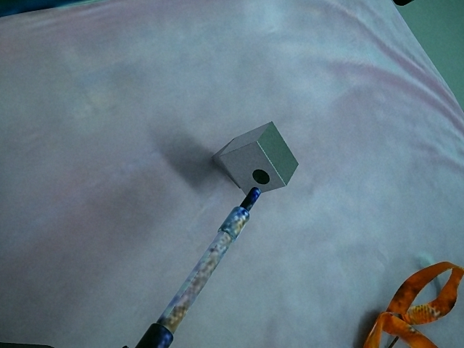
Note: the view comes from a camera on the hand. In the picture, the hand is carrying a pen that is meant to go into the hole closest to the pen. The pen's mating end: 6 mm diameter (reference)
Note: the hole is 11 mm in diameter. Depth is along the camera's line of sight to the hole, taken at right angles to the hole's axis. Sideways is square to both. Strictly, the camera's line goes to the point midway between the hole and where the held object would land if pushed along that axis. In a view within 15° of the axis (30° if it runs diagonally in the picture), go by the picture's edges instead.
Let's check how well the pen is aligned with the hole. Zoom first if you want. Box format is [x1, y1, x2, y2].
[220, 150, 320, 250]
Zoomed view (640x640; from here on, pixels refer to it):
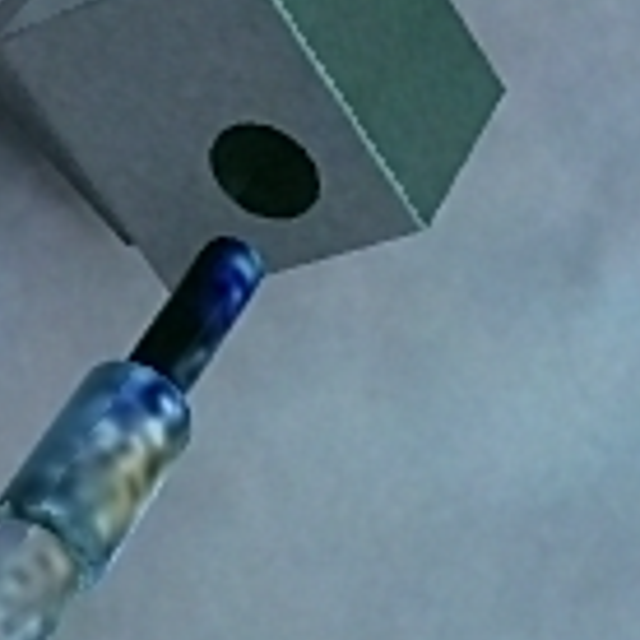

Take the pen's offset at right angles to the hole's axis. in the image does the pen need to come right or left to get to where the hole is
left

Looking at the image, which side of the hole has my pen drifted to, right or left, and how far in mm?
Right, 2.2 mm

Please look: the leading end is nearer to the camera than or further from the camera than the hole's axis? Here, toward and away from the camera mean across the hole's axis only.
nearer

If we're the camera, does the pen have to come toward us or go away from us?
away from us
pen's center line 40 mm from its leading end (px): (22, 579)
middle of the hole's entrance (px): (264, 172)
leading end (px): (236, 258)
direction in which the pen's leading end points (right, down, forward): [0.45, -0.58, 0.68]

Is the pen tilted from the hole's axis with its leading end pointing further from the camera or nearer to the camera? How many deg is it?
nearer, 2°

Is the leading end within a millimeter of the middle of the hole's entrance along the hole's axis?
no
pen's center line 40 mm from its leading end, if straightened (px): (30, 573)
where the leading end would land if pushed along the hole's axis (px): (298, 163)
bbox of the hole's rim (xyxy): [209, 122, 320, 220]
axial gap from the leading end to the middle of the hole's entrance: 14.6 mm
